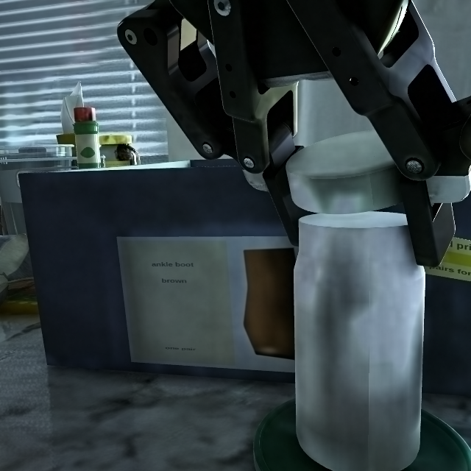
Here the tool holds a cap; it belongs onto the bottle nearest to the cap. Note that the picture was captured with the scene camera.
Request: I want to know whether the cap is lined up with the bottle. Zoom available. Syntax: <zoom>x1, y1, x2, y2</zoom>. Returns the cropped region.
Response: <zoom>250, 80, 450, 280</zoom>
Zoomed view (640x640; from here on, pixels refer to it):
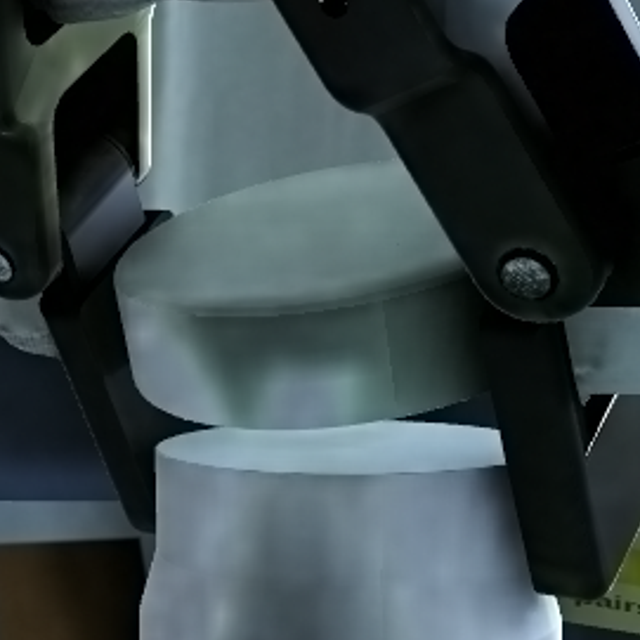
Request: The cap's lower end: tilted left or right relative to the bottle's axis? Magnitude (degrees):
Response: Right, 8 deg
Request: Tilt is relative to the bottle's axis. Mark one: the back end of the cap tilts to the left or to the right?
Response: left
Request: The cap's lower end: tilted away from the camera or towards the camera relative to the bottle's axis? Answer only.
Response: Away
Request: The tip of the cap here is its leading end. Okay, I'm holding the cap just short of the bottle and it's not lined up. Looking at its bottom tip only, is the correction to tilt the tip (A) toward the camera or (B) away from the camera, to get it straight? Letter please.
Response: A
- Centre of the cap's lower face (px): (348, 336)
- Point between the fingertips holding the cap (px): (382, 529)
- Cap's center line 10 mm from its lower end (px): (336, 253)
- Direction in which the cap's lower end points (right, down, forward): [0.24, 0.88, 0.41]
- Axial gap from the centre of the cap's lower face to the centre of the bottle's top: 12 mm
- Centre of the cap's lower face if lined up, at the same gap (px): (345, 336)
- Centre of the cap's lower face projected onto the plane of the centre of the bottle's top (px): (347, 443)
